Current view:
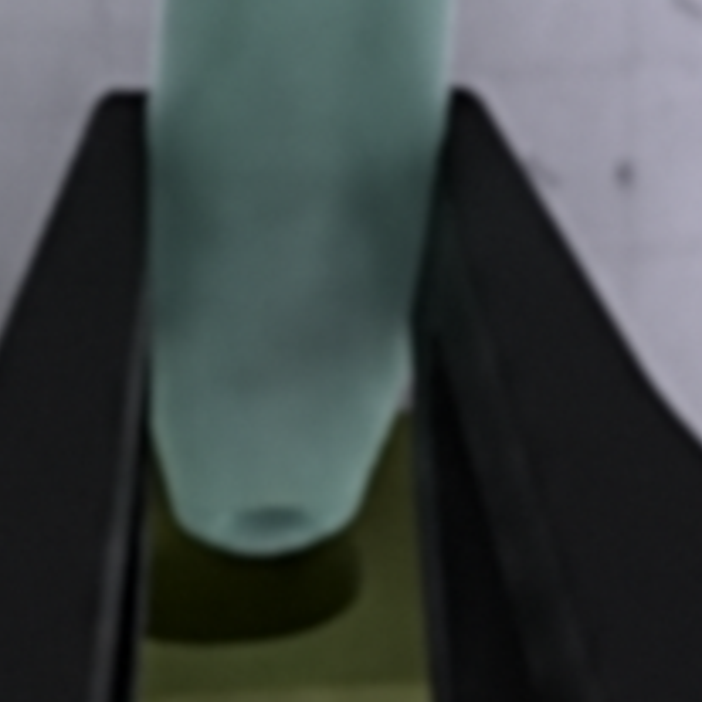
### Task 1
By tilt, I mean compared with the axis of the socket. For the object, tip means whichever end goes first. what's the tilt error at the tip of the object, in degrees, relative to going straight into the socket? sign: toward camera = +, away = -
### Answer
-2°
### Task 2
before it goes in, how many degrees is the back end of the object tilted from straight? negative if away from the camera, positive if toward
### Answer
+2°
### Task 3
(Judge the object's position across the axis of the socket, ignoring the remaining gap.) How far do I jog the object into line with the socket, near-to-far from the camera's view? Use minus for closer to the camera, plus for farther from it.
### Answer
-2.2 mm
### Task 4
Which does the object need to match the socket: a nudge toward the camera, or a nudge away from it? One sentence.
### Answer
It needs a nudge toward the camera.
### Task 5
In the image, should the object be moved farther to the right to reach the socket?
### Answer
No
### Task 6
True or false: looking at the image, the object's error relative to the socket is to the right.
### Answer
True
